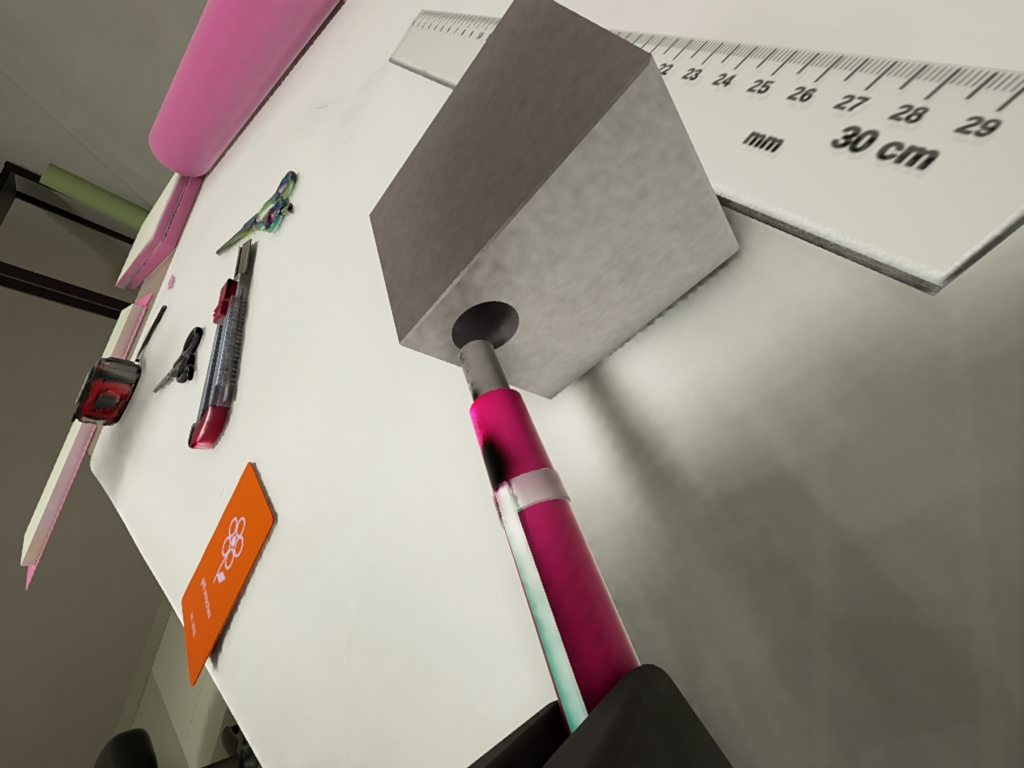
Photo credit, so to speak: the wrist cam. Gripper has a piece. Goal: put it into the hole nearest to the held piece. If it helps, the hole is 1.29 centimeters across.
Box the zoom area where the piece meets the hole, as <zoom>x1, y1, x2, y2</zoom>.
<zoom>310, 200, 610, 500</zoom>
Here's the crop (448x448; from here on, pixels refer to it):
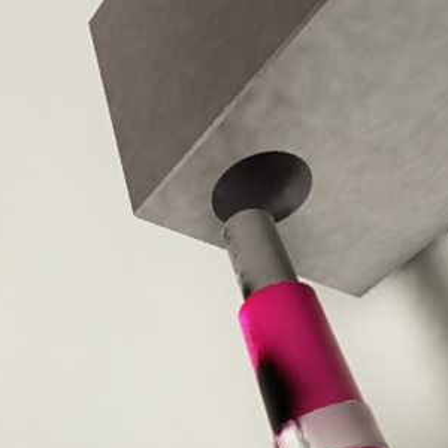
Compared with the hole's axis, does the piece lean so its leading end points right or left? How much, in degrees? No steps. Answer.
0°
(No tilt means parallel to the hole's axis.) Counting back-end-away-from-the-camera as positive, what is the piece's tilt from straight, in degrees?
-2 degrees
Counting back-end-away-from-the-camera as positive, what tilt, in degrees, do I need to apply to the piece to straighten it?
2 degrees
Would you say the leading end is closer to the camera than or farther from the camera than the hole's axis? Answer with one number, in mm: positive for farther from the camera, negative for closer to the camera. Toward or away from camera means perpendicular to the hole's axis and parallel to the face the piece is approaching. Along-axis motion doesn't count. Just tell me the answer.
+5
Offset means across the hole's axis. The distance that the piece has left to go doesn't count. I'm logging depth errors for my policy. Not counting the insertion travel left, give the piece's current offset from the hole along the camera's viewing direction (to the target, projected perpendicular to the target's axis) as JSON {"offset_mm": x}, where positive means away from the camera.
{"offset_mm": 5}
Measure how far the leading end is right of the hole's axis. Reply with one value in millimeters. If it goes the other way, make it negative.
-3
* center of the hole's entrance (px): (263, 192)
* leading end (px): (246, 225)
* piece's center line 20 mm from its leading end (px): (295, 354)
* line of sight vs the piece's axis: 48°
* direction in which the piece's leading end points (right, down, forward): [-0.32, -0.75, 0.58]
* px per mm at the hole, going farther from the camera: 5.6
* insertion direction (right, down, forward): [-0.33, -0.77, 0.55]
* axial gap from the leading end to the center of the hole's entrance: 0 mm
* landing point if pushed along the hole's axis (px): (246, 224)
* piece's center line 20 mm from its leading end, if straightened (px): (297, 357)
